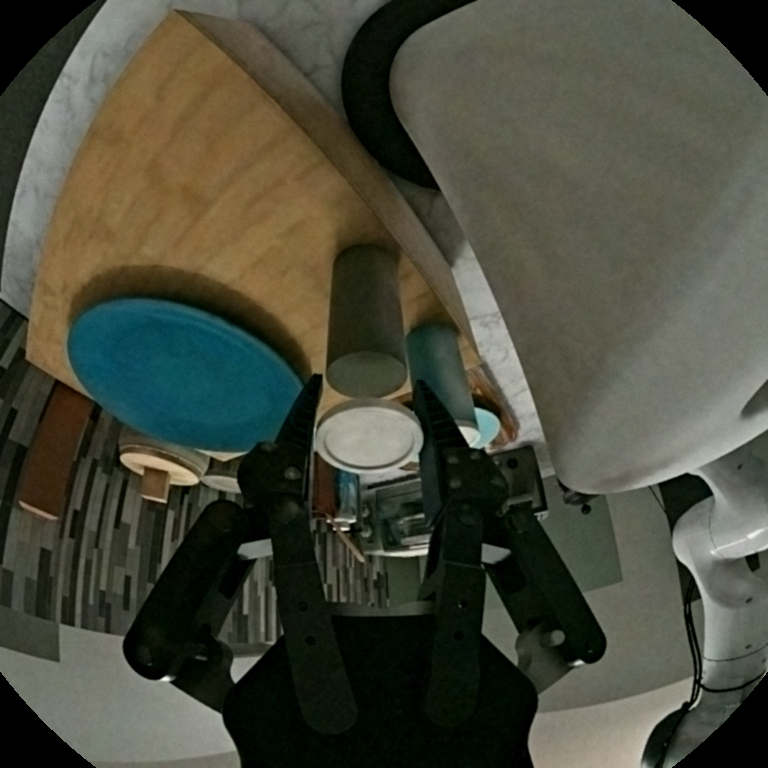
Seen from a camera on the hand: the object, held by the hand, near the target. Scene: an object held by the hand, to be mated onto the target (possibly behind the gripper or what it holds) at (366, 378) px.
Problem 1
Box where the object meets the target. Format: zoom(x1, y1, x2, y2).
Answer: zoom(290, 220, 530, 460)
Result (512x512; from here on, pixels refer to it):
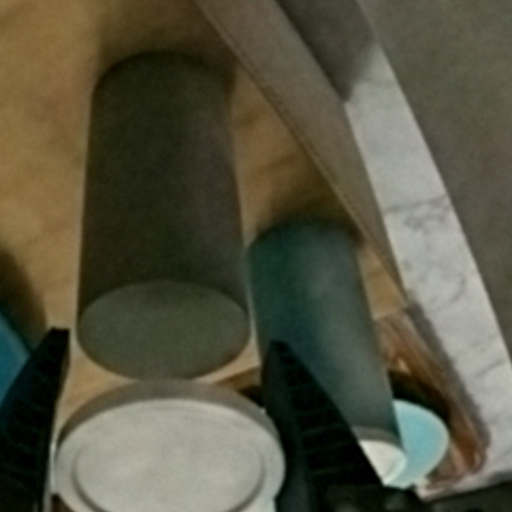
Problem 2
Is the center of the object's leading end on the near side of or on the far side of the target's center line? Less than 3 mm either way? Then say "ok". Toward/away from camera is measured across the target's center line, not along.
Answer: Near side
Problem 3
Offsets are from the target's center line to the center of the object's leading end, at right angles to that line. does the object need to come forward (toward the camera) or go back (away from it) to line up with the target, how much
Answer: back, 7.0 mm
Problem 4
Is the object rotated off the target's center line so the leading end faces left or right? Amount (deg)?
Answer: 1° right
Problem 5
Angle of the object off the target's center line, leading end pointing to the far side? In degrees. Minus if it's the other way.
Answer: 14
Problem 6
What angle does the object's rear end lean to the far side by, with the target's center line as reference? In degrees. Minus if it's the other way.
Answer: -14
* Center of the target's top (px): (163, 337)
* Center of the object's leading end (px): (167, 457)
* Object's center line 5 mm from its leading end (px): (168, 479)
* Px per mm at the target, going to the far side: 2.7
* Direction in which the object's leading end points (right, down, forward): [-0.04, -0.66, 0.75]
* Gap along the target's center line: 32.5 mm
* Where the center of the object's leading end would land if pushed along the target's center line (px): (164, 317)
